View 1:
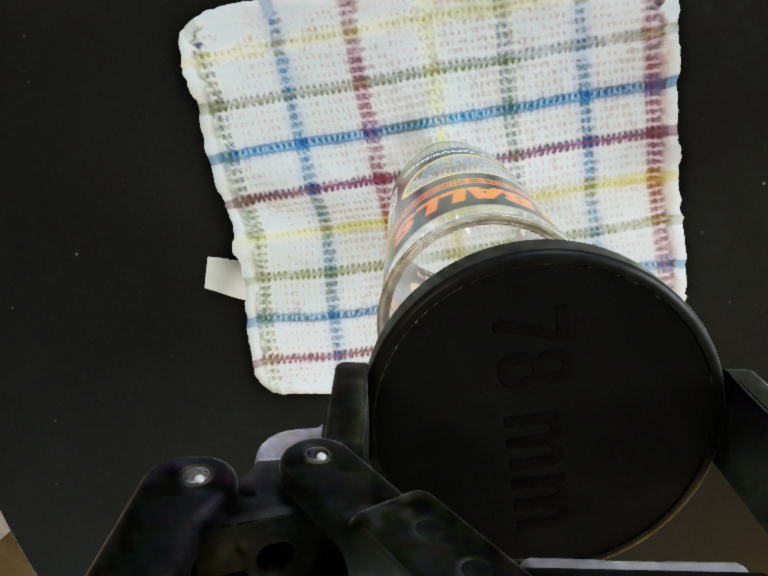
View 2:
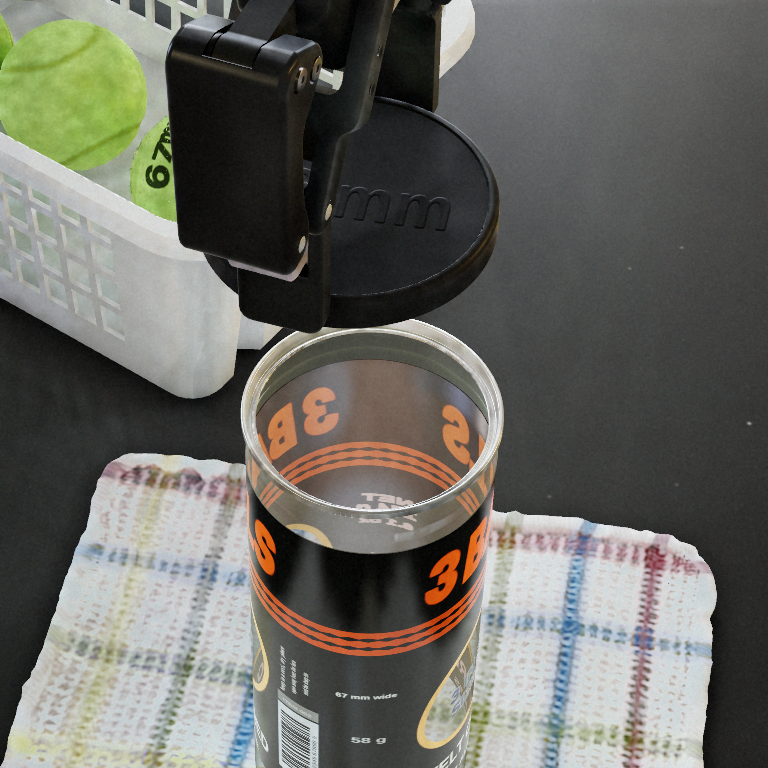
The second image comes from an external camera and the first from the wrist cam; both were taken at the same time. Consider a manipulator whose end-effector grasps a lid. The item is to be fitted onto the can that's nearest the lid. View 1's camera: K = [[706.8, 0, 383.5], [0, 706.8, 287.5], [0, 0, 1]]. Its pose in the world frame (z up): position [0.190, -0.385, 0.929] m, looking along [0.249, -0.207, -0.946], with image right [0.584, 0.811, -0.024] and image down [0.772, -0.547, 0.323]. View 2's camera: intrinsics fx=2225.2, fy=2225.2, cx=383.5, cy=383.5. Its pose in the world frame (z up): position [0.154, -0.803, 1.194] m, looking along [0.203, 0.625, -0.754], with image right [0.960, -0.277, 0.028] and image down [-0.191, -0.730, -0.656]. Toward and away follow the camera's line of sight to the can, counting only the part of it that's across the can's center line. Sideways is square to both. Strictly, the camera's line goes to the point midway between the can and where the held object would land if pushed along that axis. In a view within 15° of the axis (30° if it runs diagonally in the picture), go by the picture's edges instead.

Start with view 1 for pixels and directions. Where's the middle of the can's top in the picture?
(490, 325)

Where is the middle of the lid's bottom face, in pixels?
(534, 405)

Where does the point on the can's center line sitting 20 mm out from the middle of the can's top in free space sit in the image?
(498, 350)

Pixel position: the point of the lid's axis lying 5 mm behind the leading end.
(538, 416)

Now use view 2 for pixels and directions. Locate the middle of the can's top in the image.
(372, 409)

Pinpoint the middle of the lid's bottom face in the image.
(347, 218)

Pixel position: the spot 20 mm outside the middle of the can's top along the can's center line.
(374, 362)

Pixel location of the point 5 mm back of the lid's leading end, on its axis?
(347, 204)

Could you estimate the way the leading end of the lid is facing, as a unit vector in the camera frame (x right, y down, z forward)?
[-0.02, 0.66, 0.75]

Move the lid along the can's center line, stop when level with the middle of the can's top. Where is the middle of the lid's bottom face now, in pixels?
(343, 397)

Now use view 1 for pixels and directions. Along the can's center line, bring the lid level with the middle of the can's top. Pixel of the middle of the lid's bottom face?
(495, 299)

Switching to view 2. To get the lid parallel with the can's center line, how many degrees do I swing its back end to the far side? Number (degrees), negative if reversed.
0

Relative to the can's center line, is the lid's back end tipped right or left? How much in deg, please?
0°

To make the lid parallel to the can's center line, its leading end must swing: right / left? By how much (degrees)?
0°

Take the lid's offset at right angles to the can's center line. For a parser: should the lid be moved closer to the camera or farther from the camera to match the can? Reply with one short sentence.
It should be moved closer to the camera.

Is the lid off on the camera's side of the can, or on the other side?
the other side

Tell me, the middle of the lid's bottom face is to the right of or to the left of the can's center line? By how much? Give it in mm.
8.4 mm left
